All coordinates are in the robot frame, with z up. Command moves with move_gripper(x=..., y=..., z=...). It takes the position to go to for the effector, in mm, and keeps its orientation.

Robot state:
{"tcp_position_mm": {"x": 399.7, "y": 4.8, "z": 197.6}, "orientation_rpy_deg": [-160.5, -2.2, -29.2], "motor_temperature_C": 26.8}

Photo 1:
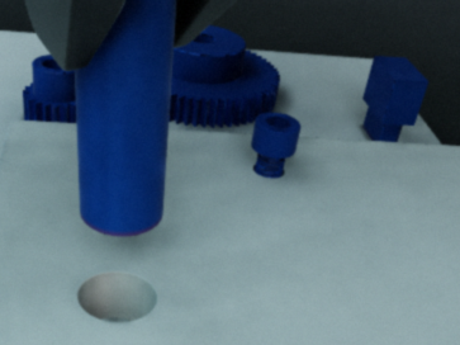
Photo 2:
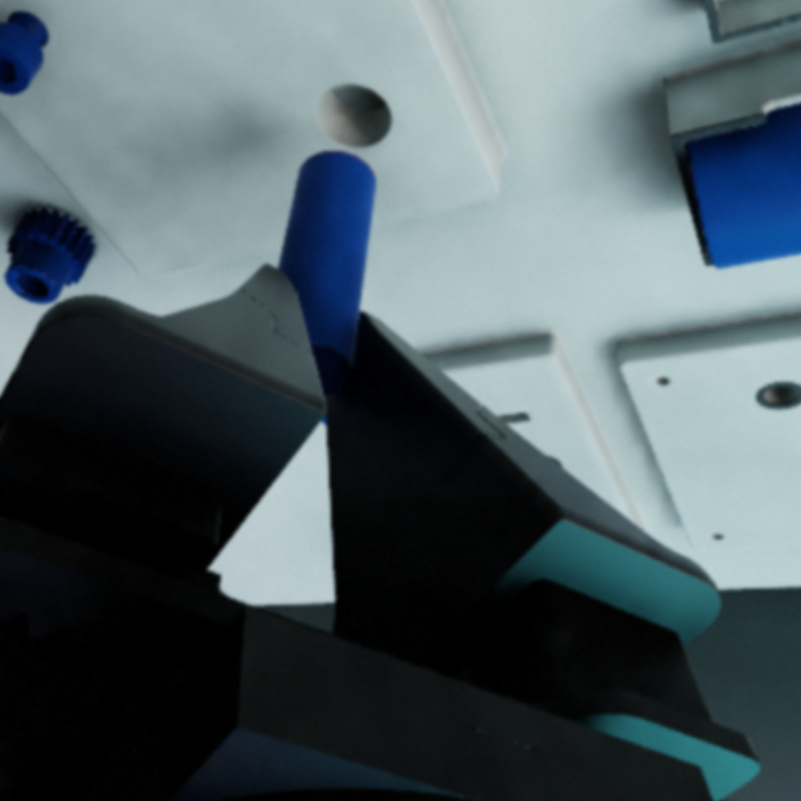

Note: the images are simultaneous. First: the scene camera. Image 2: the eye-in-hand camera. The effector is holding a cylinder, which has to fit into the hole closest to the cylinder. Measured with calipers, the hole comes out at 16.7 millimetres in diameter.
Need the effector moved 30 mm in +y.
move_gripper(x=399.7, y=34.8, z=197.6)
